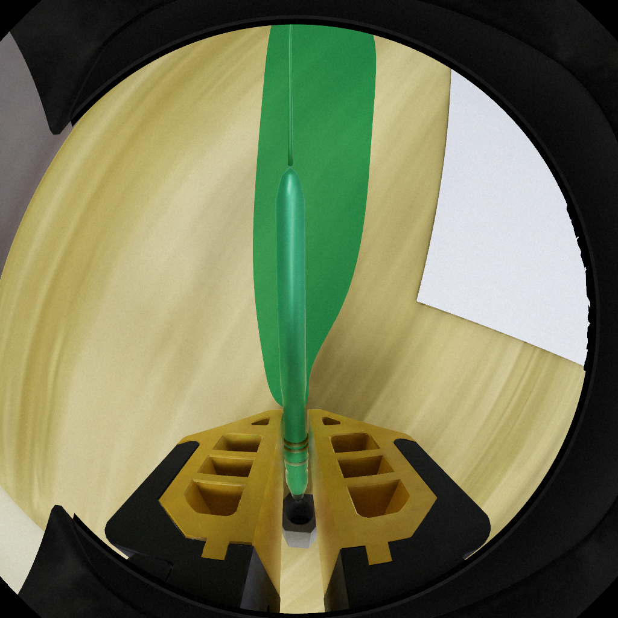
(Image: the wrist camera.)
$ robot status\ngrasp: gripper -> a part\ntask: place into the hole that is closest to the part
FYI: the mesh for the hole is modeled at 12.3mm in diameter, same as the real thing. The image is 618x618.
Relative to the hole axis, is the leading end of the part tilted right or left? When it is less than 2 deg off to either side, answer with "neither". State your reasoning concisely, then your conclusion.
Leading end at (298, 500)
50 mm back along its center line: (294, 415)
If it were straight, that would be at (296, 448)
The difference has a component of 2.2 px left
At about 3.23 px/mm, that's 2.2 / 3.23 = 0.7 mm
Its back end leans asin(0.7 / 50) = 1° that way, so its leading end points right
Final answer: neither

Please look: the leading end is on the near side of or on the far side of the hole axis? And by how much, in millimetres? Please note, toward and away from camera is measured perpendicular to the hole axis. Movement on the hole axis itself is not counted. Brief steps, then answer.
Leading end at (298, 500), hole at (299, 512)
Gap along the axis ≈ 6.3 mm
Pushed straight in, it lands at (298, 504)
Its miss has a component of 8.0 px to the far side
Scale that way ≈ 1.97 px/mm
Offset = 8.0 / 1.97 = 4.1 mm
Final answer: far side, 4.1 mm

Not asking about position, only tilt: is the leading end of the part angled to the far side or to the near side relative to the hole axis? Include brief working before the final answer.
Leading end at (298, 500)
50 mm back along its center line: (294, 415)
If it were straight, that would be at (296, 448)
The difference has a component of 36.2 px to the far side
At about 2.65 px/mm, that's 36.2 / 2.65 = 13.7 mm
Its back end leans asin(13.7 / 50) = 16° that way, so its leading end points to the near side
Final answer: near side

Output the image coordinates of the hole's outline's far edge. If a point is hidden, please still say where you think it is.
(299, 500)

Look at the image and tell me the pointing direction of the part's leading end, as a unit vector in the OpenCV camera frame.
[0.00, 0.96, 0.29]

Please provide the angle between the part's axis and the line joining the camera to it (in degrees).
34 deg

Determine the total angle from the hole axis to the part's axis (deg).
16 deg
